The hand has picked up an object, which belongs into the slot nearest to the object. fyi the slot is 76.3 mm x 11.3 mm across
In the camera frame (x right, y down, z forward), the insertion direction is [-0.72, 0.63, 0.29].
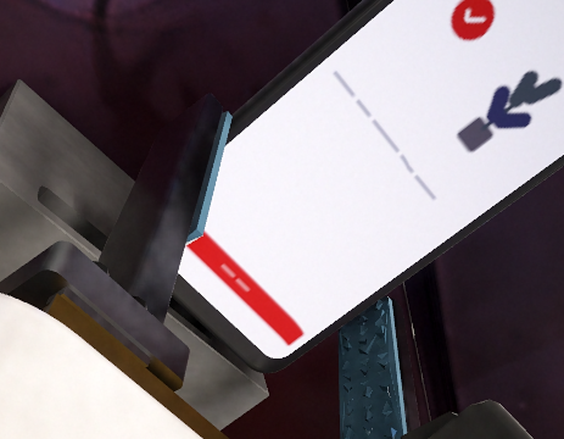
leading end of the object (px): [188, 307]
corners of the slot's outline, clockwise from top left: [40, 182], [208, 320], [213, 341], [36, 199]
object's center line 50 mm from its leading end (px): [315, 206]
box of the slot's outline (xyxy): [36, 182, 213, 341]
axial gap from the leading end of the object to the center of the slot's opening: 5.7 mm
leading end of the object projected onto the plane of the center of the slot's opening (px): [175, 318]
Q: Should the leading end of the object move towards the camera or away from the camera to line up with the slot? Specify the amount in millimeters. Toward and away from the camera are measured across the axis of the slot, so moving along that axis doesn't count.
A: towards, 0.6 mm
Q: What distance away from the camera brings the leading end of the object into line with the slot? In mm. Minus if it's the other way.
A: -0.6
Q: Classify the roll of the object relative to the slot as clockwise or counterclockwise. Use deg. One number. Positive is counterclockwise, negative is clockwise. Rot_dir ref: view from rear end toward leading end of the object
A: -4
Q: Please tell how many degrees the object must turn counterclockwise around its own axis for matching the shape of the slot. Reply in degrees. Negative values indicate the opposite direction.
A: 4
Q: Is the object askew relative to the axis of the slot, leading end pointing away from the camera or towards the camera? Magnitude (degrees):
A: towards, 2°
